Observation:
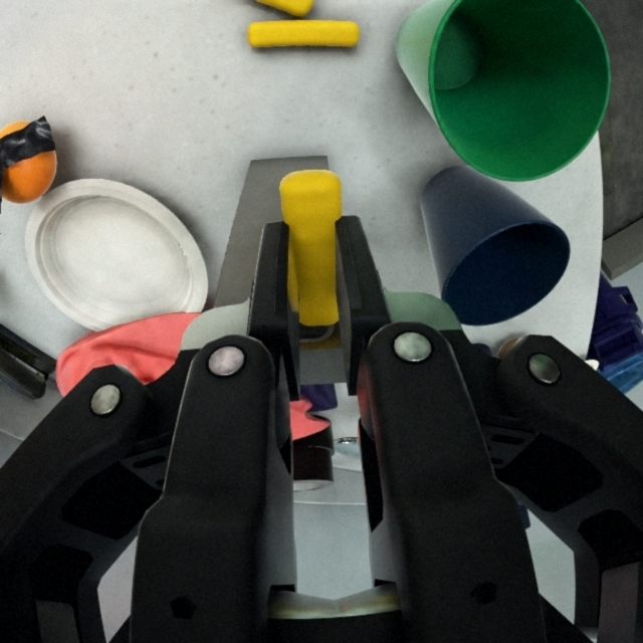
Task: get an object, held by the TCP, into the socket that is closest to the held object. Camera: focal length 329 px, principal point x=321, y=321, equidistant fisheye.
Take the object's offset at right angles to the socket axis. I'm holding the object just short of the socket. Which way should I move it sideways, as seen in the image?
Left.
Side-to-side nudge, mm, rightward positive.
-4.9 mm
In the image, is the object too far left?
No
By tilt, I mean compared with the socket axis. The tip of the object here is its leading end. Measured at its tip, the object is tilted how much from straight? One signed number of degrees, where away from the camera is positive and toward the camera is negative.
-6°
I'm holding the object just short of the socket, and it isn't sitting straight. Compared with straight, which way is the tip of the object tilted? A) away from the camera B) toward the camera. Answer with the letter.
B
